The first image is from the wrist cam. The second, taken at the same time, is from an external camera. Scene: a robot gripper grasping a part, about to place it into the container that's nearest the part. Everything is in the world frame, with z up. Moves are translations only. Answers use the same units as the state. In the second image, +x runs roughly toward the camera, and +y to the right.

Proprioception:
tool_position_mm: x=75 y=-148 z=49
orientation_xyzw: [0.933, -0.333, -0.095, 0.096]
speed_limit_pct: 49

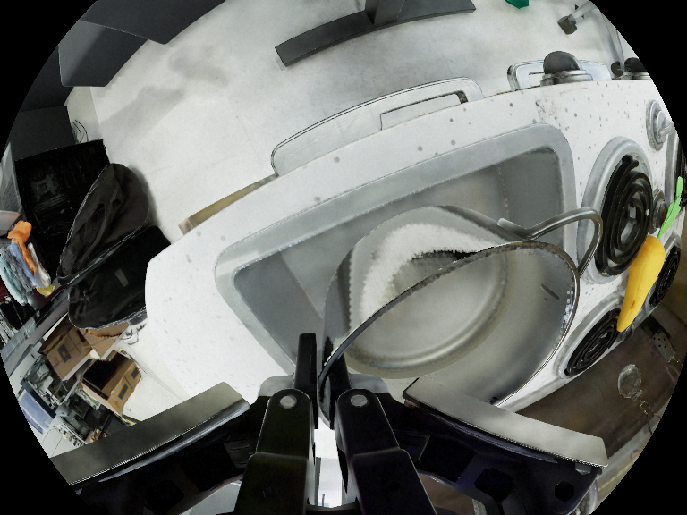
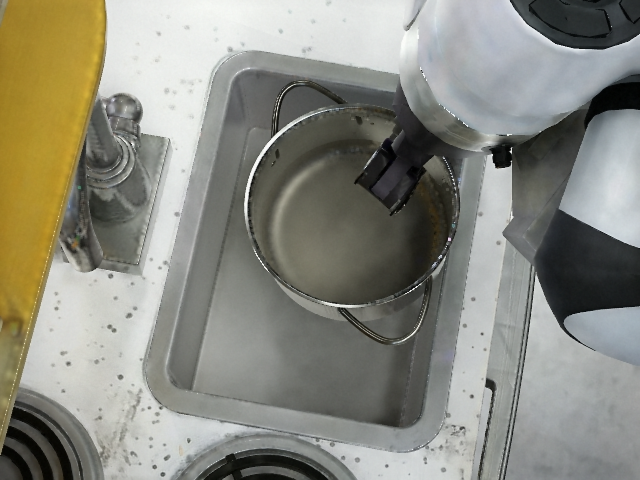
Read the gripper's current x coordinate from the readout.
75 mm
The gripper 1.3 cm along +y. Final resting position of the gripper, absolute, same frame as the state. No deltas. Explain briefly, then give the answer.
Now at x=75 y=-148 z=49
Move by x=0 y=13 z=0
x: 75 + 0 = 75
y: -148 + 13 = -135
z: 49 + 0 = 49
Final answer: x=75 y=-135 z=49
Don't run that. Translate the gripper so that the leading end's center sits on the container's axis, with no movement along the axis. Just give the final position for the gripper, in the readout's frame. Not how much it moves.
x=75 y=-168 z=49
